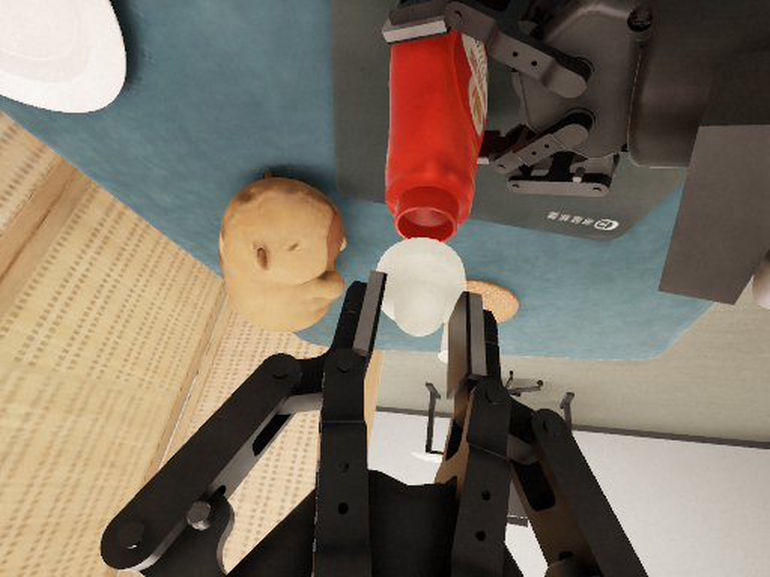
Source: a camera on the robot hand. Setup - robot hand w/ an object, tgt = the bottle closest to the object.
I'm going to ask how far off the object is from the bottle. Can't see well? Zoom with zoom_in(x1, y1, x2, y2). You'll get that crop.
zoom_in(300, 180, 510, 390)
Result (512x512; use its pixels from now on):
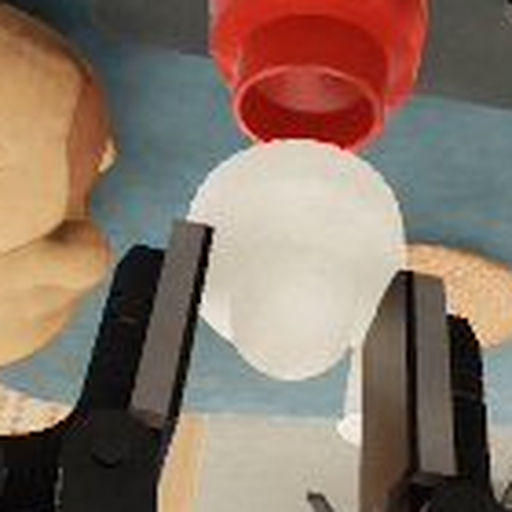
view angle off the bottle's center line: 54°

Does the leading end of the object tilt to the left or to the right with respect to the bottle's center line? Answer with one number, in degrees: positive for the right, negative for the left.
-3

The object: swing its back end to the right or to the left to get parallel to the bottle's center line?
left
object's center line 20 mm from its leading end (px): [291, 300]
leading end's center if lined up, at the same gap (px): [293, 233]
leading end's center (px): [293, 233]
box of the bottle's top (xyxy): [229, 64, 385, 158]
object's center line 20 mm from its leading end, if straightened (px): [282, 334]
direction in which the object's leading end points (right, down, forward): [0.09, -0.57, 0.81]

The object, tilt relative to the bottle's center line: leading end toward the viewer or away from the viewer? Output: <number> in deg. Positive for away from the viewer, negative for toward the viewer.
28
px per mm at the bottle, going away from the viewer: 3.1

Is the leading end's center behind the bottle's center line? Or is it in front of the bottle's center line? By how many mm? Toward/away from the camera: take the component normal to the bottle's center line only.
0.0 mm
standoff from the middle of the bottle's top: 26.6 mm
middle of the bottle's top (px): [306, 114]
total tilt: 28°
